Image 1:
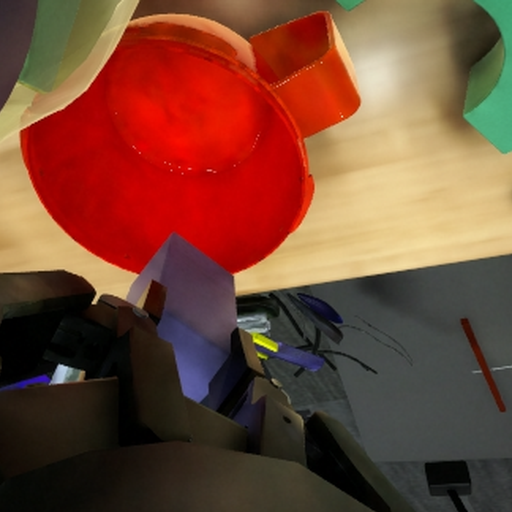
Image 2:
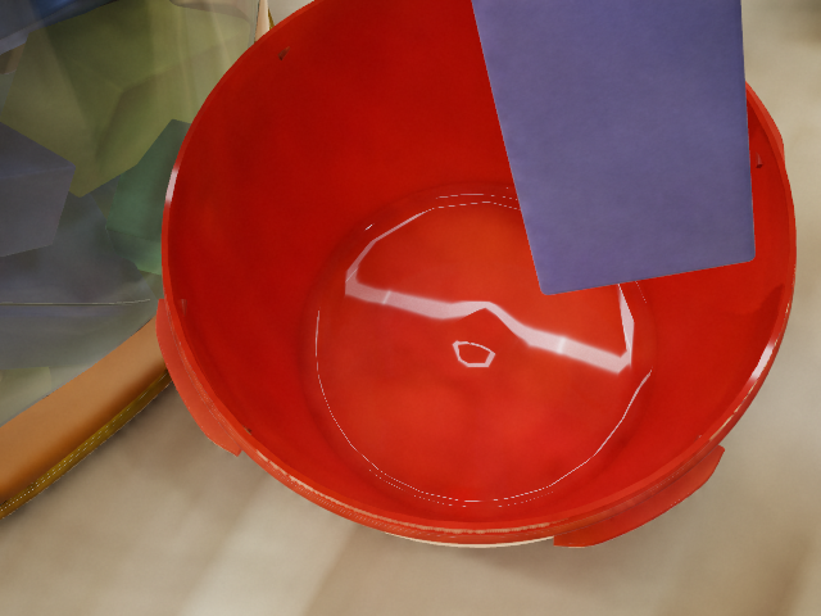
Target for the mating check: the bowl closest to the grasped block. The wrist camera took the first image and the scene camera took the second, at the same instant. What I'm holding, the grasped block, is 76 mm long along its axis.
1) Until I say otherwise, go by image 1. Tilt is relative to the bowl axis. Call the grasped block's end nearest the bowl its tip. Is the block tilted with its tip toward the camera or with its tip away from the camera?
It's tilted 24° with its tip away from the camera.

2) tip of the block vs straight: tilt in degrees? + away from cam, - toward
+24°

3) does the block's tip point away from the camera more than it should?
yes

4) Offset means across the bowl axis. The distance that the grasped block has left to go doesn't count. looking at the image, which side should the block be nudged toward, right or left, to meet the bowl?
left

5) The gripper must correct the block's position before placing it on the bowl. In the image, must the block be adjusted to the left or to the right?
To the left

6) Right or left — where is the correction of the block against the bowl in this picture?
Left

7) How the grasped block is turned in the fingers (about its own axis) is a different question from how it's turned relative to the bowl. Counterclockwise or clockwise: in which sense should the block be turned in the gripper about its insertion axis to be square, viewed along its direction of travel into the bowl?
Counterclockwise

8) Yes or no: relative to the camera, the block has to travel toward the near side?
Yes

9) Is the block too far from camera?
Yes
